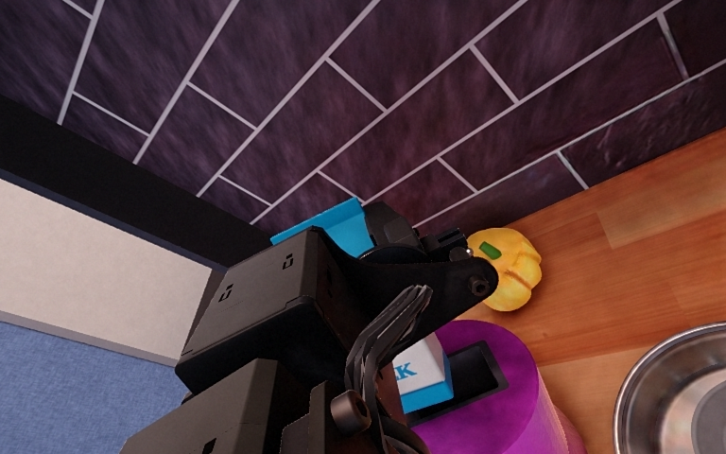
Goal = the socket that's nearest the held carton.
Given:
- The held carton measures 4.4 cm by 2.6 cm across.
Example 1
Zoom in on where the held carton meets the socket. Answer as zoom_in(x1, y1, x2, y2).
zoom_in(280, 104, 630, 454)
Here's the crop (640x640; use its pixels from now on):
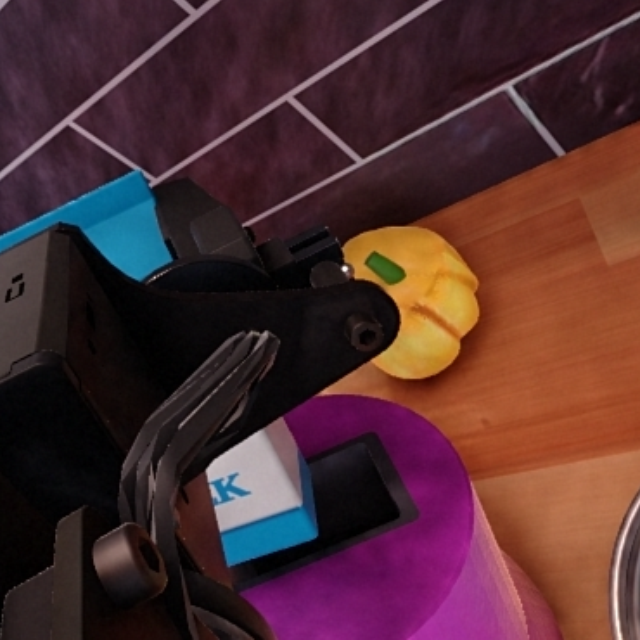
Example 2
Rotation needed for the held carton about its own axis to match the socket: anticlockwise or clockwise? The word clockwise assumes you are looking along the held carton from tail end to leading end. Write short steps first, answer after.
Across its leading end, its midline runs from (159, 554) to (316, 503)
Matched to the socket, that would run from (159, 562) to (314, 496)
So it's rolled about 7° clockwise
Answer: anticlockwise
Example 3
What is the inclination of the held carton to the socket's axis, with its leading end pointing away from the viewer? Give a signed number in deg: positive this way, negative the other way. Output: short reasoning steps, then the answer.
Leading end at (235, 529)
50 mm back along its center line: (146, 367)
If it were straight, that would be at (146, 387)
The difference has a component of 20.7 px away from the viewer
At about 2.27 px/mm, that's 20.7 / 2.27 = 9.1 mm
Its tail end leans asin(9.1 / 50) = 10° that way, so its leading end points toward the viewer
Answer: -10
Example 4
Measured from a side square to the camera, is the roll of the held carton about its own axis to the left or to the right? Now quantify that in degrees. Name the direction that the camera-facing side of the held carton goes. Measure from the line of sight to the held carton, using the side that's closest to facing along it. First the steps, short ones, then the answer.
Across its leading end, its midline runs from (159, 554) to (316, 503)
Square to the camera, that would run from (160, 575) to (308, 485)
So it's rolled about 21° to the left
Answer: left, 21°
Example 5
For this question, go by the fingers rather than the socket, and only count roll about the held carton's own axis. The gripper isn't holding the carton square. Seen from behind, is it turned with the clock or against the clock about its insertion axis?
It's turned with the clock.
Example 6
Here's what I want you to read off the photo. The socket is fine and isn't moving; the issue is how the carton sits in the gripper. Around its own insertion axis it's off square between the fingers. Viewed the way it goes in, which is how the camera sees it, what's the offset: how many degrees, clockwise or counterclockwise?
9 degrees clockwise
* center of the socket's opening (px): (301, 509)
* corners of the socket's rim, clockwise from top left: (215, 504), (363, 440), (403, 516), (231, 587)
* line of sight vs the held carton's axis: 55°
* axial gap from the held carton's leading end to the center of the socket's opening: 5.0 mm
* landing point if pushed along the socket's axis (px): (243, 542)
